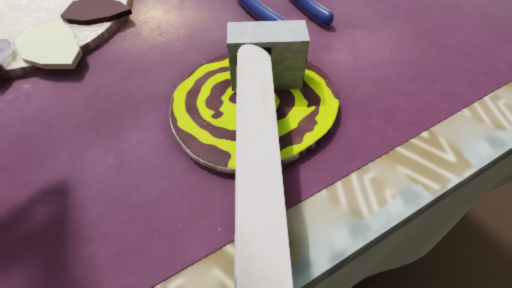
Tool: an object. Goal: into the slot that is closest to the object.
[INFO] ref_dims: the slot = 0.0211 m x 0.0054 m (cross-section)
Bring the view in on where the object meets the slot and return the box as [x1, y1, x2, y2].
[200, 10, 320, 130]
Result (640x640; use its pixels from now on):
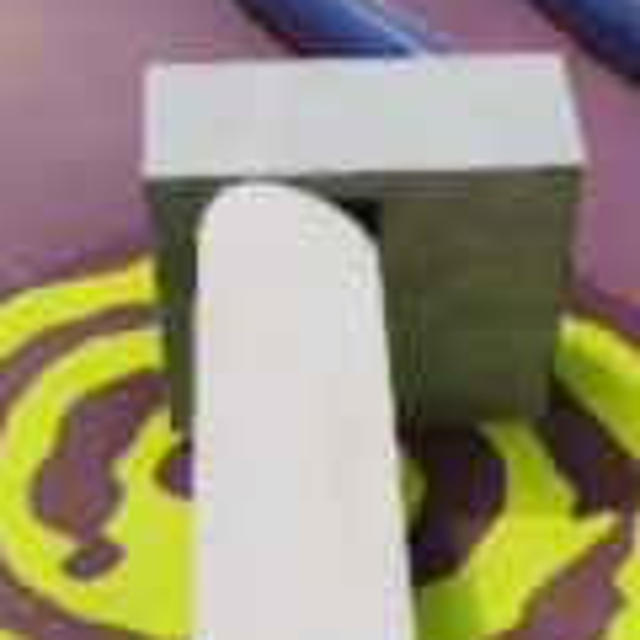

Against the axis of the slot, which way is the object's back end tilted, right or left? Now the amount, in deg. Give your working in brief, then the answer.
Leading end at [286, 201]
50 mm back along its center line: [299, 525]
If it were straight, that would be at [302, 530]
The difference has a component of 3.0 px left
At about 10.78 px/mm, that's 3.0 / 10.78 = 0.3 mm
Its back end leans asin(0.3 / 50) = 0° that way
=> 0°

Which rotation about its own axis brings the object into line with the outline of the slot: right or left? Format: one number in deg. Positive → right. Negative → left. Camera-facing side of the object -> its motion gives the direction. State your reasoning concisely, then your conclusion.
Across its leading end, its midline runs from [240, 189] to [331, 214]
Matched to the slot, that would run from [238, 203] to [334, 200]
So it's rolled about 20° right
=> -20

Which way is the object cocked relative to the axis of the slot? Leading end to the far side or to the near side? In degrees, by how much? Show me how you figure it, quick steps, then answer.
Leading end at [286, 201]
50 mm back along its center line: [299, 525]
If it were straight, that would be at [302, 530]
The difference has a component of 5.1 px to the near side
At about 7.44 px/mm, that's 5.1 / 7.44 = 0.7 mm
Its back end leans asin(0.7 / 50) = 1° that way, so its leading end points to the far side
=> 1° to the far side

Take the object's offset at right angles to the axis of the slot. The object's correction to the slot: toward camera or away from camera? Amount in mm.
Away from camera, 3.3 mm.

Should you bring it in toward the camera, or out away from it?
Out away from it

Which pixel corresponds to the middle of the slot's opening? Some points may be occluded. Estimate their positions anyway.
[290, 220]

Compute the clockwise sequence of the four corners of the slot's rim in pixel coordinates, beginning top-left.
[195, 203], [384, 197], [382, 237], [198, 243]

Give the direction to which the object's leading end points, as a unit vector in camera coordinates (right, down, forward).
[-0.03, -0.79, 0.61]

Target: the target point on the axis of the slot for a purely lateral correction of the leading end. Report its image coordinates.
[290, 226]

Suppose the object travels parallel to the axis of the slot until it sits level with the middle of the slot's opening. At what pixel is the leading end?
[286, 196]

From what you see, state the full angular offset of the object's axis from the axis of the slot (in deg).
1
